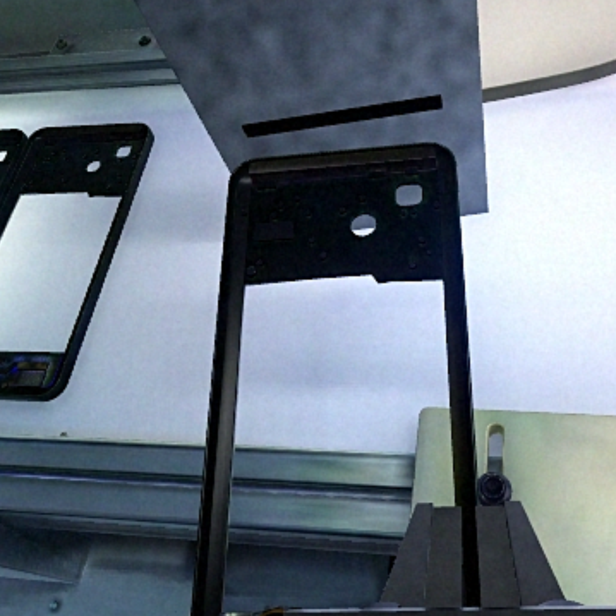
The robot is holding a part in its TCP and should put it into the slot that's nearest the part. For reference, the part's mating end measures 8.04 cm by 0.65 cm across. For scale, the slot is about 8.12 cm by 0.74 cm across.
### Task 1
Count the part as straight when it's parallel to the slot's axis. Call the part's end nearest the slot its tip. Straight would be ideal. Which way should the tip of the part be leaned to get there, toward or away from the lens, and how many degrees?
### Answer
Away from the lens, 8°
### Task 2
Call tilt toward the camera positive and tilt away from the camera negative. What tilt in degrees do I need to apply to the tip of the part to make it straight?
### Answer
-8°
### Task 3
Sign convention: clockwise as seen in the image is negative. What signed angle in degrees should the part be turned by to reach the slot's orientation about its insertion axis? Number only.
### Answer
2
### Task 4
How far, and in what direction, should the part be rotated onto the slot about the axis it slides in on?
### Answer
2 degrees counterclockwise
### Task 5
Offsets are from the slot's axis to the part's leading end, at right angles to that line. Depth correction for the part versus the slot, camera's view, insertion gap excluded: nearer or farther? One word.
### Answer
farther
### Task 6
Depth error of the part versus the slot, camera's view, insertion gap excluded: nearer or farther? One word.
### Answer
nearer
